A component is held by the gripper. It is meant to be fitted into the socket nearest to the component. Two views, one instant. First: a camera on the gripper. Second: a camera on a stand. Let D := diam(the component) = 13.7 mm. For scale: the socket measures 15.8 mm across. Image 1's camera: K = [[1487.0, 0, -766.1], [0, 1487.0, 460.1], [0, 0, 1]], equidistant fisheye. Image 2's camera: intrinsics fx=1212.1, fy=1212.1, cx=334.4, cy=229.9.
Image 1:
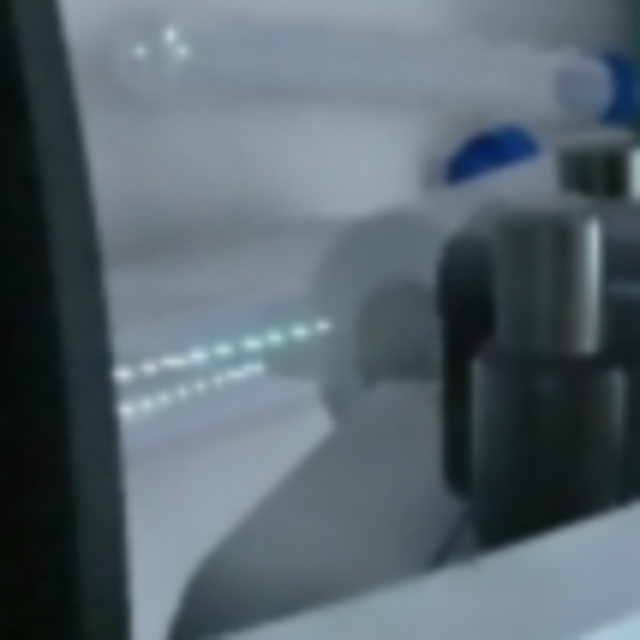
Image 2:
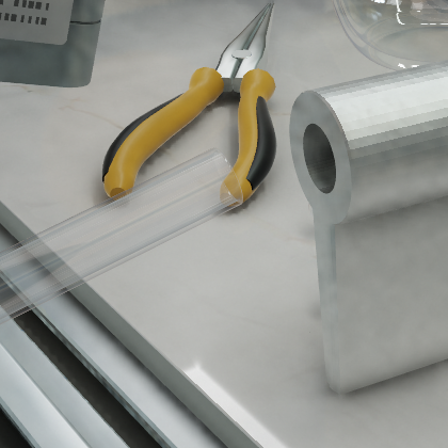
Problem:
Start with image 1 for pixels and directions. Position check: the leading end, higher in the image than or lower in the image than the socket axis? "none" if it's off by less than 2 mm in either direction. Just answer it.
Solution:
Higher
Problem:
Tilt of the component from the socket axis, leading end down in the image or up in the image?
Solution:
Down
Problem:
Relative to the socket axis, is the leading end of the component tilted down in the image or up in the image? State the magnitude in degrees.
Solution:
Down, 4.3°
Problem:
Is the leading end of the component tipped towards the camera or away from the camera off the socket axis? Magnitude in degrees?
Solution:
Towards, 12.6°
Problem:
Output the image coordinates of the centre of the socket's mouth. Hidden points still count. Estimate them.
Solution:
(408, 352)
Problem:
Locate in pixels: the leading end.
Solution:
(293, 344)
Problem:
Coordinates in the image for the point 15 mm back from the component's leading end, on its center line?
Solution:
(178, 377)
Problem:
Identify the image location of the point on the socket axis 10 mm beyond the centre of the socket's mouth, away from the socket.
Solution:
(359, 374)
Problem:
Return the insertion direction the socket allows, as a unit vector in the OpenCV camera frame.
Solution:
[0.95, -0.26, 0.16]
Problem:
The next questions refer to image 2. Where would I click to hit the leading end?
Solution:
(227, 175)
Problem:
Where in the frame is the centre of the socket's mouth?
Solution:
(319, 158)
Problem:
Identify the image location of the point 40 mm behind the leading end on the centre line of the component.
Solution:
(60, 258)
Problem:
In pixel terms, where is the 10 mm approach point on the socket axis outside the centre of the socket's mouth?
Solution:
(278, 168)
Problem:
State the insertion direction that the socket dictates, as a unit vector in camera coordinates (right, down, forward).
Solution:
[0.88, -0.24, 0.40]
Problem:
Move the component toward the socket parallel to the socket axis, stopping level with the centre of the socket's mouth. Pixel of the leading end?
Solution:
(308, 156)
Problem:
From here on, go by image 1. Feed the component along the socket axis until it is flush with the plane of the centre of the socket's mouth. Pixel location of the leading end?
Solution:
(396, 303)
